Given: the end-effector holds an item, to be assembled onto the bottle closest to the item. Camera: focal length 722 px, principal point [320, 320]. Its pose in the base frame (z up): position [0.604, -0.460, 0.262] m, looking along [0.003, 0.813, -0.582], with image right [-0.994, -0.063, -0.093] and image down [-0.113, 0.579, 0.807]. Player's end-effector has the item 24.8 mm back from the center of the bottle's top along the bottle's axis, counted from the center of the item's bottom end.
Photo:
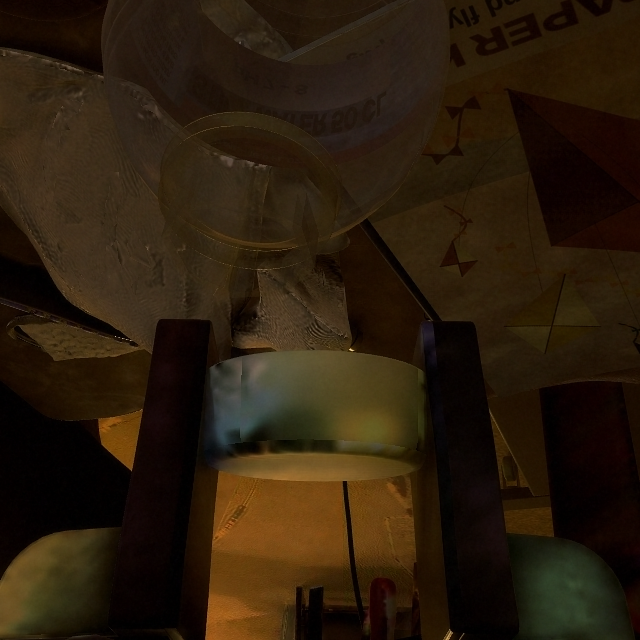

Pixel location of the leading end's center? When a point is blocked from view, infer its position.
[315, 382]
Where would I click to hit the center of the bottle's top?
[238, 252]
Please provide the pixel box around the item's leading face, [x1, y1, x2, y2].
[201, 348, 429, 407]
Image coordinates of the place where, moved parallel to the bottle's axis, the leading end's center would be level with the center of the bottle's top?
[331, 239]
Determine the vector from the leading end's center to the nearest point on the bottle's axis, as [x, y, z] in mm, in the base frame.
[14.1, 5.3, 0.0]
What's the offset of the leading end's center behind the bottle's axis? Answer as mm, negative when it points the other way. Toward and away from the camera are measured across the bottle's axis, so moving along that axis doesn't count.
-6.5
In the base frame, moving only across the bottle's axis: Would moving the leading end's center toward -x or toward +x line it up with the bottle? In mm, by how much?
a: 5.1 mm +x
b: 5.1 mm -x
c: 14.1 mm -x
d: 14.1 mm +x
d
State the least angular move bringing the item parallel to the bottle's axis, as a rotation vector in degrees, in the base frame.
[16, 6, 0]
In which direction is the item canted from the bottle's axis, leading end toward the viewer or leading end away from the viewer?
toward
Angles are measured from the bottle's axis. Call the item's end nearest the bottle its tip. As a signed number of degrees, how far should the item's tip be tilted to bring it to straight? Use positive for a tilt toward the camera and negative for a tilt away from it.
-16°
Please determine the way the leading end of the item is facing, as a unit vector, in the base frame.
[0.09, -0.28, -0.96]
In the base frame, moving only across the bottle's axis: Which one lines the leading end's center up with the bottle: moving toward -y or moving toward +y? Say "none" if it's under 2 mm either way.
+y
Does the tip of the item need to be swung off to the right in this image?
Yes.
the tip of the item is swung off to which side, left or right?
left
